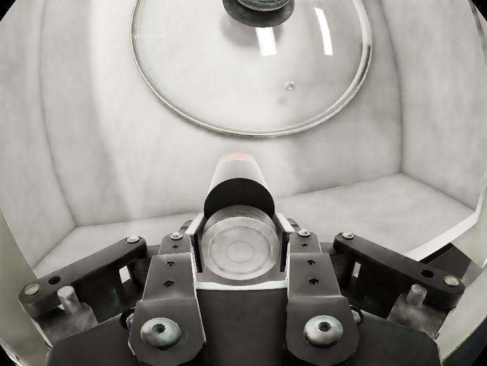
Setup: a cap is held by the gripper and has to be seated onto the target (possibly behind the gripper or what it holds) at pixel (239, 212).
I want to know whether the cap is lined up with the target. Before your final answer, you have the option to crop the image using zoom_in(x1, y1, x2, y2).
zoom_in(140, 100, 320, 280)
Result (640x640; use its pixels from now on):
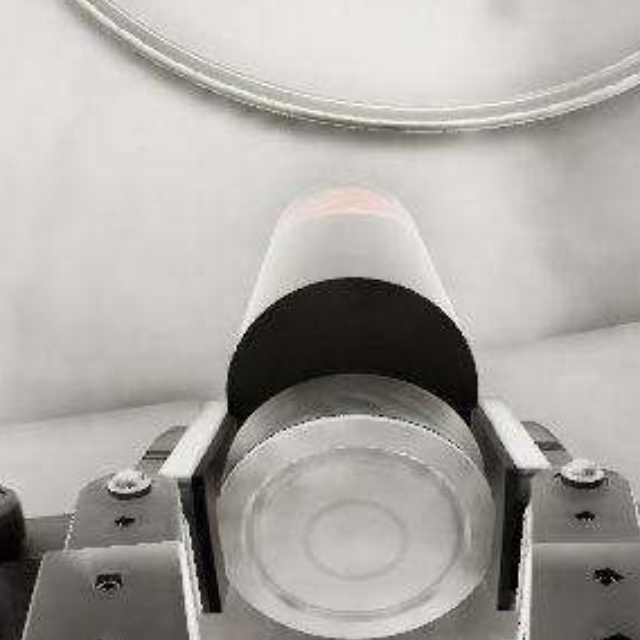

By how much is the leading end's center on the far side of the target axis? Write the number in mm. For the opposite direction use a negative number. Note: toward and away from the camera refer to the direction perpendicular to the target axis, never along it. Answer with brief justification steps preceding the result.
Leading end at [354, 490], target at [352, 398]
Gap along the axis ≈ 8.5 mm
Pushed straight on, it lands at [353, 461]
Its miss has a component of 62.2 px farther from the camera
Scale that way ≈ 5.37 px/mm
Offset = 62.2 / 5.37 = 11.6 mm
Final answer: 11.6

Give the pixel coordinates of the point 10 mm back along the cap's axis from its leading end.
[355, 529]

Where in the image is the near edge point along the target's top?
[347, 276]

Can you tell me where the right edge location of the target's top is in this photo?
[480, 391]

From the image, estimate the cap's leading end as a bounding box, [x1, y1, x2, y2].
[225, 373, 483, 585]

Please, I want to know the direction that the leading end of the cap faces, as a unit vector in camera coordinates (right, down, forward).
[-0.03, -0.33, 0.94]

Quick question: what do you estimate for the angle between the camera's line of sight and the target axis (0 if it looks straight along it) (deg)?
27°

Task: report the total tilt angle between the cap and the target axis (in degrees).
1°
